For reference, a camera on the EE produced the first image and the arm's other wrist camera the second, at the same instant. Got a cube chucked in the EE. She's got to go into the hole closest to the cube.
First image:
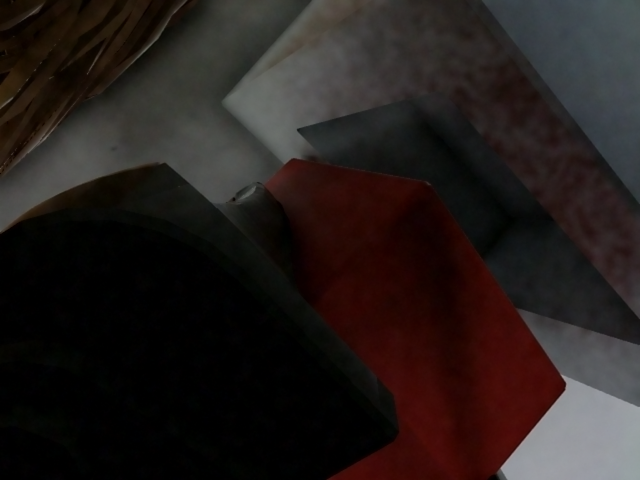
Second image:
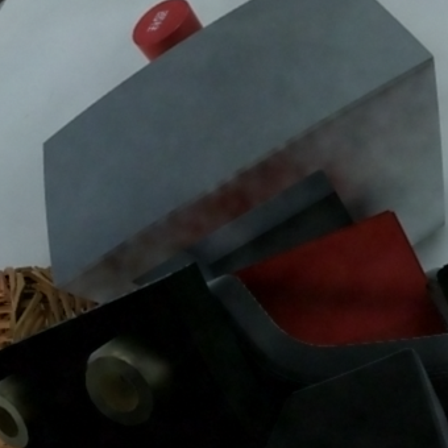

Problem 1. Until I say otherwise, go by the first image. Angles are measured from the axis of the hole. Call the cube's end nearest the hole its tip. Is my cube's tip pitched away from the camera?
Yes.

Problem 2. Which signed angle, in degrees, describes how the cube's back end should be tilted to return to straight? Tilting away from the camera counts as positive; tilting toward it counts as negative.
+2°

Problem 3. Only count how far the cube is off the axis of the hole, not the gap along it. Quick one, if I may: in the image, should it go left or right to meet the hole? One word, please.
right

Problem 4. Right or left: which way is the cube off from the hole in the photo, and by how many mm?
Left, 1 mm

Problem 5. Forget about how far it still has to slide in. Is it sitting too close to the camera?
No

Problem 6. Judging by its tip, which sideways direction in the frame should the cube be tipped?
Left

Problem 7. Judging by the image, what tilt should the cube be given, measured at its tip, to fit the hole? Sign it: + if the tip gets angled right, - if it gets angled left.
-5°

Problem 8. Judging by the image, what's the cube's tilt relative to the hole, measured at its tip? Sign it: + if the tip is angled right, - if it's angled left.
5°
